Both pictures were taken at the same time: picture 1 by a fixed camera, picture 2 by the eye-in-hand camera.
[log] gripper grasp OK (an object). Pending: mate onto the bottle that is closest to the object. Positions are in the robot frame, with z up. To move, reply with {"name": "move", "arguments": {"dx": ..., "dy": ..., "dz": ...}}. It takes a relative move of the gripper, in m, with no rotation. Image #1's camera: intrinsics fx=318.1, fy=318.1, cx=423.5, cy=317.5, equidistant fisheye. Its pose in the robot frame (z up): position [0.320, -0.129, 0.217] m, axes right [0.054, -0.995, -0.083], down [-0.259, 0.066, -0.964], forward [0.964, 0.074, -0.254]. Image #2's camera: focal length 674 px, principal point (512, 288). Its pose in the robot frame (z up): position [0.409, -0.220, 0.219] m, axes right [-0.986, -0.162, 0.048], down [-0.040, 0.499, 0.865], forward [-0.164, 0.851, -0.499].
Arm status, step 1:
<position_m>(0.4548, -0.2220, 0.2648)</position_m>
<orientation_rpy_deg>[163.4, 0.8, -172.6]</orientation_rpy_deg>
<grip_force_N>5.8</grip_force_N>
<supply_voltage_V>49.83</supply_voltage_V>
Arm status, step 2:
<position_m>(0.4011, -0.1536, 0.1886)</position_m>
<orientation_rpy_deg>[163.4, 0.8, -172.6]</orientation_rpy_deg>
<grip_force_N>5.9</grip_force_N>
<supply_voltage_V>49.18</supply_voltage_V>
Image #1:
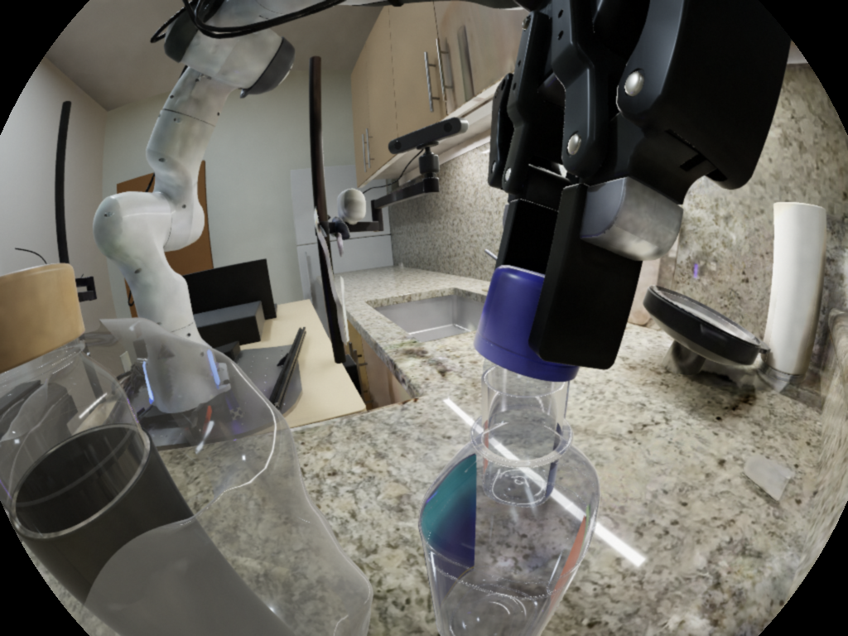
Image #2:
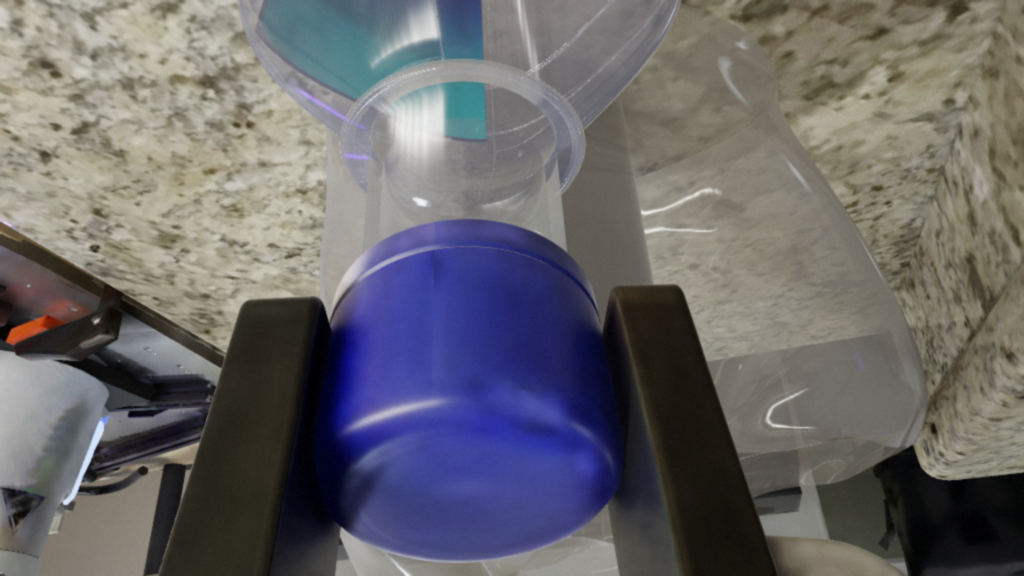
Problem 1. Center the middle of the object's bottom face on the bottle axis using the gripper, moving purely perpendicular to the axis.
{"name": "move", "arguments": {"dx": -0.0001, "dy": -0.0001, "dz": 0.0000}}
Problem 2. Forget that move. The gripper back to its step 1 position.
{"name": "move", "arguments": {"dx": 0.0537, "dy": -0.0684, "dz": 0.0762}}
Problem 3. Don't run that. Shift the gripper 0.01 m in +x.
{"name": "move", "arguments": {"dx": 0.0100, "dy": 0.0000, "dz": 0.0000}}
